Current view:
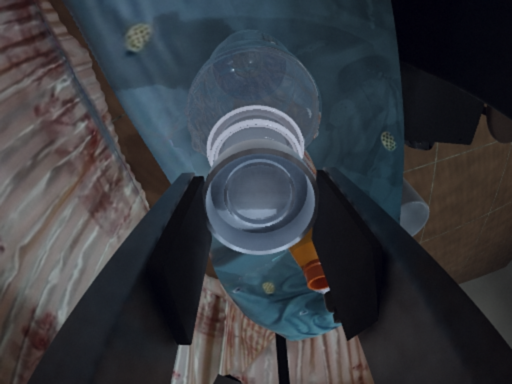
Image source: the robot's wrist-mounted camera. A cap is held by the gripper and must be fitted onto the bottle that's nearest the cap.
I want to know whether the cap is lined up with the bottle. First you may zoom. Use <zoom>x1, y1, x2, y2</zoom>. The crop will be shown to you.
<zoom>170, 100, 360, 290</zoom>
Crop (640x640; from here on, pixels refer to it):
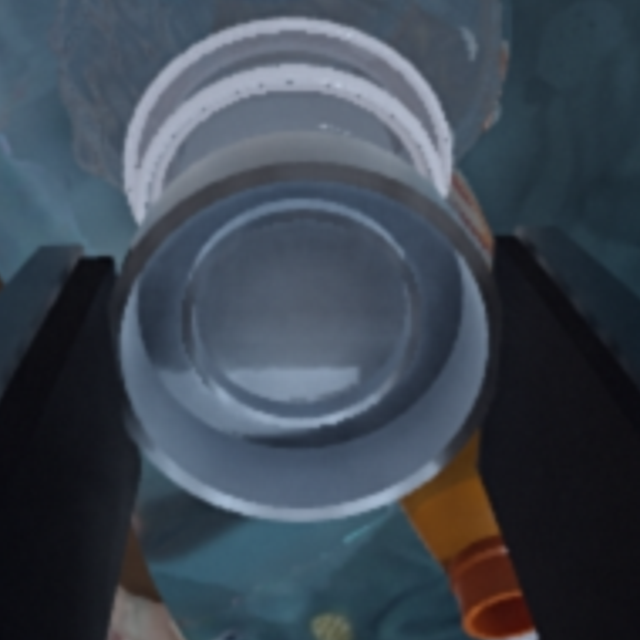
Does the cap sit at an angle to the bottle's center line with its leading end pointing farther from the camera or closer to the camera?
farther
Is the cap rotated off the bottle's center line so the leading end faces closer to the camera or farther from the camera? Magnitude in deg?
14° farther
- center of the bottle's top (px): (293, 244)
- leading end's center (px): (300, 302)
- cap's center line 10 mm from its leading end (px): (304, 349)
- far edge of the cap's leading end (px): (310, 449)
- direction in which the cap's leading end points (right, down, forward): [-0.03, -0.41, 0.91]
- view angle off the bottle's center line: 34°
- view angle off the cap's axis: 24°
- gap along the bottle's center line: 10.0 mm
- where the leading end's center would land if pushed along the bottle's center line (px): (296, 243)
